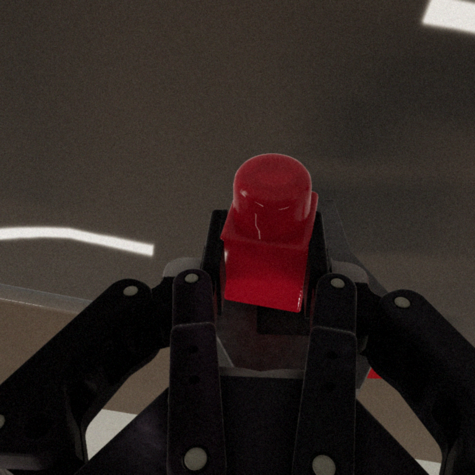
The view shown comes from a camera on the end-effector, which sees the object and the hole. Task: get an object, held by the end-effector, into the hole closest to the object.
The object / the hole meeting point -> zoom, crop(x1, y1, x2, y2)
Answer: crop(140, 130, 370, 360)
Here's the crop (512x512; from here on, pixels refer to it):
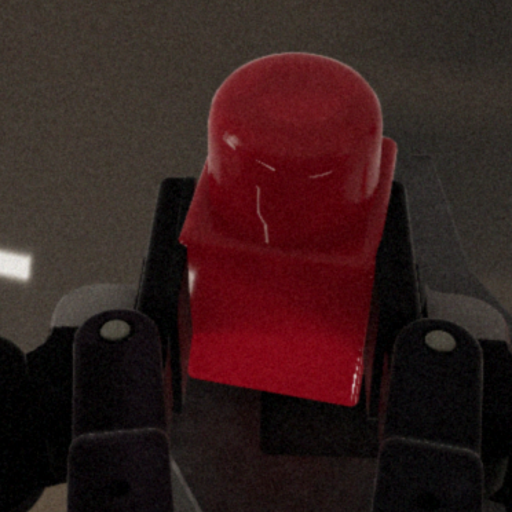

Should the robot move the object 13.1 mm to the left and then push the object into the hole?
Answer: No. That move goes the wrong way. Roll the object 10° anticlockwise, as seen from its rear end. Shift the object 13.1 mm to the right. Then slide it straight in.

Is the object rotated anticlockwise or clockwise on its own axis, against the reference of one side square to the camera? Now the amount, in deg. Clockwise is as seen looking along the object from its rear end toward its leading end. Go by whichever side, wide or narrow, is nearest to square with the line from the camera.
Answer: Clockwise, 8°

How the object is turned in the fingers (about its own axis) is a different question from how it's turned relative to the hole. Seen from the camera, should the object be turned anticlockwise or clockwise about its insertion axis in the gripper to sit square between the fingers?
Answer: Anticlockwise

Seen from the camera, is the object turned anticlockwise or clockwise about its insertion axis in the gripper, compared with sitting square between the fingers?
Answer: Clockwise

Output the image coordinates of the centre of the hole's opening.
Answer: [348, 380]

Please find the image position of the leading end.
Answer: [286, 325]

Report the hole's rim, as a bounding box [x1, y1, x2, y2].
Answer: [259, 309, 445, 460]

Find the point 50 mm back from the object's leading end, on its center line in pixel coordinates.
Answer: [294, 127]

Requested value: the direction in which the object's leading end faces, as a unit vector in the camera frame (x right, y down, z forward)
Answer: [0.02, 0.67, 0.74]

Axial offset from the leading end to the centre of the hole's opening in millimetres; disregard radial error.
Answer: 14.7 mm

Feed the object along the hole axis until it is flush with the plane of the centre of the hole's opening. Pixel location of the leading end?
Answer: [283, 369]

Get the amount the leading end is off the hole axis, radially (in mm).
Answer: 13.1 mm
